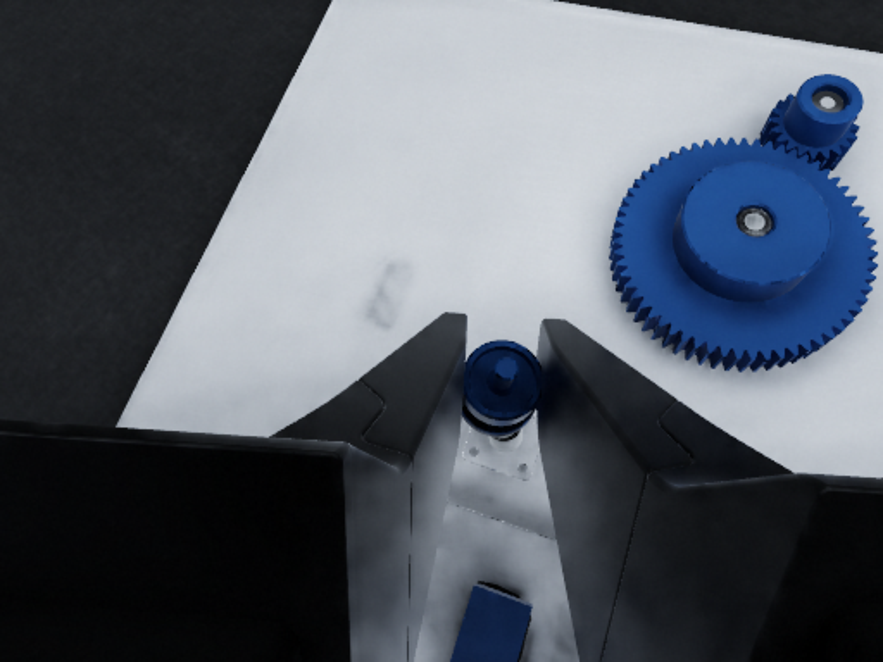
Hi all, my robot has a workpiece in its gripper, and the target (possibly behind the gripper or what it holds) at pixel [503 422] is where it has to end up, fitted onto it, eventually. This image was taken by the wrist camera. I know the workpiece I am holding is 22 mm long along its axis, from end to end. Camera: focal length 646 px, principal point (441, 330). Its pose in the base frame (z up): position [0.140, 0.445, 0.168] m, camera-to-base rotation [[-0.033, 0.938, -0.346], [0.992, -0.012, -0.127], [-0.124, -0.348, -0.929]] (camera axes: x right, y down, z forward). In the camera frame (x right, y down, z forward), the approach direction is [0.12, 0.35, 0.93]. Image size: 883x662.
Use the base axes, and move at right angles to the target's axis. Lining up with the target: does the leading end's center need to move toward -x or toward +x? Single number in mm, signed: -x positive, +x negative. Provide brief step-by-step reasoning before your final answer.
Move to the right ≈ 0.3 mm, along [-0.03, 1.00, 0.00]
Move toward the bottom of the picture ≈ -1.9 mm, along [1.00, 0.03, 0.00]
x: 0.3 × -0.03 + -1.9 × 1.0 = -1.9 mm
So: 1.9
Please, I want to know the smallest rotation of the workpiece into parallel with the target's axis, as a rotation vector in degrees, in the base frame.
[7, -3, 0]
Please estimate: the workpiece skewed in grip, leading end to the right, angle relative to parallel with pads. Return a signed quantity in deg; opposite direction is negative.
0
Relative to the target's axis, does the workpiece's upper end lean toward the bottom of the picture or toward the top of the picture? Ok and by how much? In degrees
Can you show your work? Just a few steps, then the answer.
Leading end at (496, 397)
20 mm back along its center line: (505, 371)
If it were straight, that would be at (490, 364)
The difference has a component of 7.4 px toward the bottom of the picture
At about 6.26 px/mm, that's 7.4 / 6.26 = 1.2 mm
Its upper end leans asin(1.2 / 20) = 3° that way, so its leading end points toward the top of the picture
So: down, 3 degrees
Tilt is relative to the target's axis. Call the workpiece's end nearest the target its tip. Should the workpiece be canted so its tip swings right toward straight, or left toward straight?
Right
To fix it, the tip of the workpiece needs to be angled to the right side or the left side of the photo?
It needs to be angled to the right side.
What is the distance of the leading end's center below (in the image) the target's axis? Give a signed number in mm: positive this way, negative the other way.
1.9
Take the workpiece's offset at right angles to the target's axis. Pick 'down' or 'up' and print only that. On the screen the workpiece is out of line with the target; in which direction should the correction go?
up
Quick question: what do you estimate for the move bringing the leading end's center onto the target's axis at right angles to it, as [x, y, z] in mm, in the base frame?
[-1.9, 0.3, 0.0]
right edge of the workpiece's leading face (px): (536, 396)
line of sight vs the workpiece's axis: 12 degrees
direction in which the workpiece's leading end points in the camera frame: [0.01, 0.29, 0.96]
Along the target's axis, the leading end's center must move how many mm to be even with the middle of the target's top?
Can't tell exactly from nearly end-on: roughly 17 to 33 mm. A look from the side would help.
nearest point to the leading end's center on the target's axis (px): (497, 387)
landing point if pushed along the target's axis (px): (502, 430)
